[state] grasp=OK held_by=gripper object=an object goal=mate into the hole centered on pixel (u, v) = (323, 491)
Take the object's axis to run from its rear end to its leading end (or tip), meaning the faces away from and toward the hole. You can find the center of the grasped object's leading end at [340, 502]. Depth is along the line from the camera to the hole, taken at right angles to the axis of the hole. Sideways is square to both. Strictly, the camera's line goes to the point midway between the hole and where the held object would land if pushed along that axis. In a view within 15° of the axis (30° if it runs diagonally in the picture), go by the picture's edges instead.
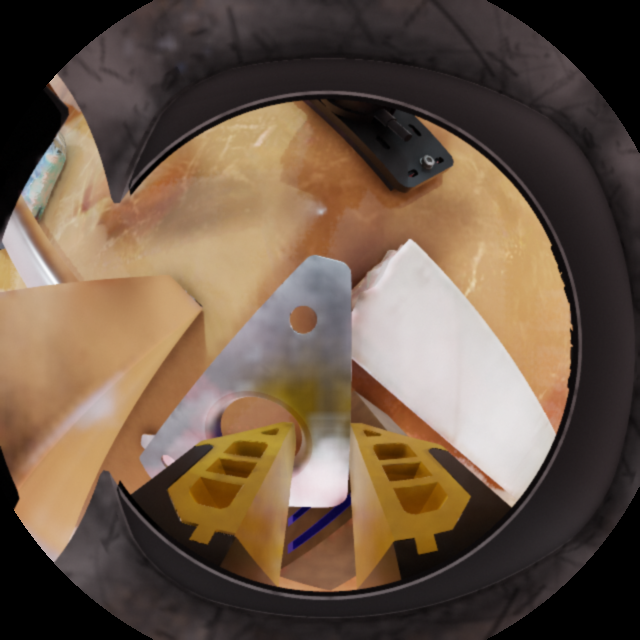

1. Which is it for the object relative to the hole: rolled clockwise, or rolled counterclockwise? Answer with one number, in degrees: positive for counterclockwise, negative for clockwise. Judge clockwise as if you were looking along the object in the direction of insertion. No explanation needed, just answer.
-8

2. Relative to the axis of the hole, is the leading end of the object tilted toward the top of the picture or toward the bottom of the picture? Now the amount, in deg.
5 deg down

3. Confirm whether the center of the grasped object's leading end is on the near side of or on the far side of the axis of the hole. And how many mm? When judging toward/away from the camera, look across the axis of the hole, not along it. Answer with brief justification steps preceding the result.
Leading end at [340, 502], hole at [323, 491]
Gap along the axis ≈ 2.6 mm
Pushed straight in, it lands at [345, 504]
Its miss has a component of 25.0 px to the near side
Scale that way ≈ 1.01 px/mm
Offset = 25.0 / 1.01 = 24.8 mm
Final answer: 24.8 mm to the near side
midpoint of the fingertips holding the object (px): [321, 433]
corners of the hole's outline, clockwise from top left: [292, 515], [356, 454], [359, 460], [292, 522]
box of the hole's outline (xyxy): [292, 454, 359, 522]
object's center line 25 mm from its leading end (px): [298, 474]
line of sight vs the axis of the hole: 62 deg
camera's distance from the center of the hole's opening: 14.3 cm
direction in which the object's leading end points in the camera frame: [0.72, 0.70, 0.04]
